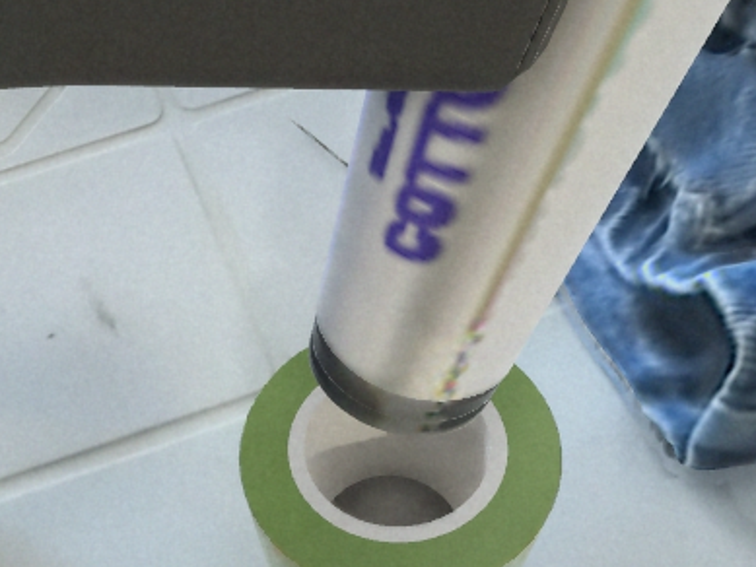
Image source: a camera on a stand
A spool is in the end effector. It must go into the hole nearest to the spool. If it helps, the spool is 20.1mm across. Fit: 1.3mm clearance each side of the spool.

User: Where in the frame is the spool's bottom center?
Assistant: [400, 363]
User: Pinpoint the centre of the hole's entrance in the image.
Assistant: [395, 443]
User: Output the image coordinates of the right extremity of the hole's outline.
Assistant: [490, 448]
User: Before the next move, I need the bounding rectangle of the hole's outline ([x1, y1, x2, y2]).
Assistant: [303, 369, 490, 526]
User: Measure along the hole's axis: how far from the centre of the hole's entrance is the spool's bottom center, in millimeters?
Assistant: 15.8 mm
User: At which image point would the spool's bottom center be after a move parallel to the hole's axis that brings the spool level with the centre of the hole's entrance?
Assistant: [395, 442]
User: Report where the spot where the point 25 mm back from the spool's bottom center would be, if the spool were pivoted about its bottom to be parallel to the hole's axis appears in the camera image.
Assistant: [414, 153]
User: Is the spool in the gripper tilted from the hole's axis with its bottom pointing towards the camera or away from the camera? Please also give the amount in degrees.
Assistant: Towards, 7°
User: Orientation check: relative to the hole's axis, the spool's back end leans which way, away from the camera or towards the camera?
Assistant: Away
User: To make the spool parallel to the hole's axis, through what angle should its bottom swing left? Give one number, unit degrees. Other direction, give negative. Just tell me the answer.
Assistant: -13
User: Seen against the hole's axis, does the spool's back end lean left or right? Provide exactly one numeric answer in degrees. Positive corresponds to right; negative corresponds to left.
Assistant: +13
